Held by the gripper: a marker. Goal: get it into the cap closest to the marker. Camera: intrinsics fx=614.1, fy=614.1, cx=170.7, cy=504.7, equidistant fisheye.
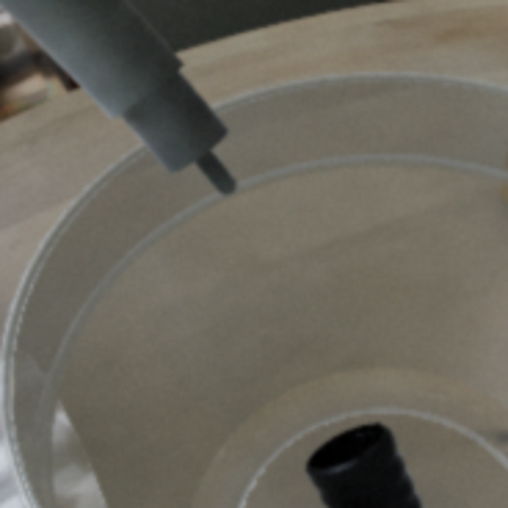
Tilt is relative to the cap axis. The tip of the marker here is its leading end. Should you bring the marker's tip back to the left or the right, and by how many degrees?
The left, 7°
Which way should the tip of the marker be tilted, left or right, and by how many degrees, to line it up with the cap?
Left, 7 degrees
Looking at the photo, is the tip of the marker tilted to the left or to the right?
To the right.
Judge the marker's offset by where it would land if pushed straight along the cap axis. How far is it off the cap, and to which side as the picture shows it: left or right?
2.8 mm to the right
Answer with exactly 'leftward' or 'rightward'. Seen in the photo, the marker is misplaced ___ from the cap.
rightward
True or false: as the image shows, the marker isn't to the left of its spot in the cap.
True
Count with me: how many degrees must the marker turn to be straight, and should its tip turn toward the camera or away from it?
22 degrees, toward the camera.
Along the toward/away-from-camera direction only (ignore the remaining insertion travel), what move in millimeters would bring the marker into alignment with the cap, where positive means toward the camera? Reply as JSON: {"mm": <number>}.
{"mm": 4.3}
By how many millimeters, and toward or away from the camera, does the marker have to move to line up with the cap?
4.3 mm toward the camera.
